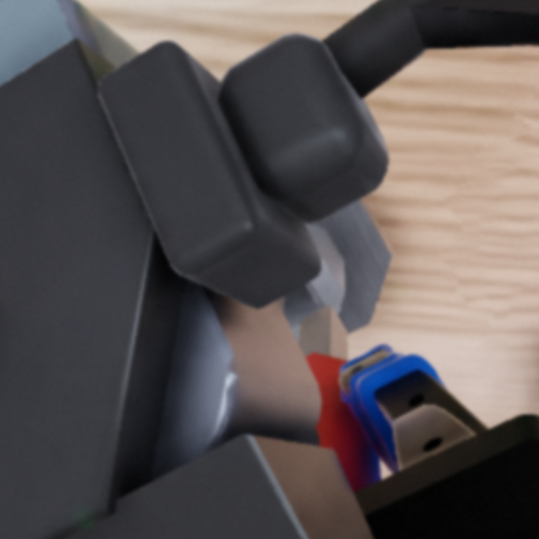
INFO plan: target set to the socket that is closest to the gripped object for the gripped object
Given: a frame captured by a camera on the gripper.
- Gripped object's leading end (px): (324, 322)
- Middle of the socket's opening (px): (289, 299)
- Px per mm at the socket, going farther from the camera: 4.0
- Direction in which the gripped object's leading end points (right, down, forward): [-0.03, -0.46, 0.89]
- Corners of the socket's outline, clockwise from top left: (253, 290), (298, 266), (324, 309), (279, 331)
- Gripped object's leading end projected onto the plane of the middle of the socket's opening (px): (324, 288)
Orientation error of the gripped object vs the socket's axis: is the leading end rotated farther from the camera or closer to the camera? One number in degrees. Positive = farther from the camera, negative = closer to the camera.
-0.1
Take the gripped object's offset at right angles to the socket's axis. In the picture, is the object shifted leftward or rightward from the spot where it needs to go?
It's shifted rightward.
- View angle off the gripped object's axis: 24.9 degrees
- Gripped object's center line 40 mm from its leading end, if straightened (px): (321, 413)
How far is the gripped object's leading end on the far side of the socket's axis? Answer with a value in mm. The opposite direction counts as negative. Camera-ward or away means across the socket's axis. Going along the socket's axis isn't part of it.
-3.4
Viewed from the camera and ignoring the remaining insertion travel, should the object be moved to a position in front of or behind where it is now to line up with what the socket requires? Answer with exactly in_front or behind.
behind
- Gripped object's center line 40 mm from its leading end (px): (321, 414)
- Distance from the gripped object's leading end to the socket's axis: 8.8 mm
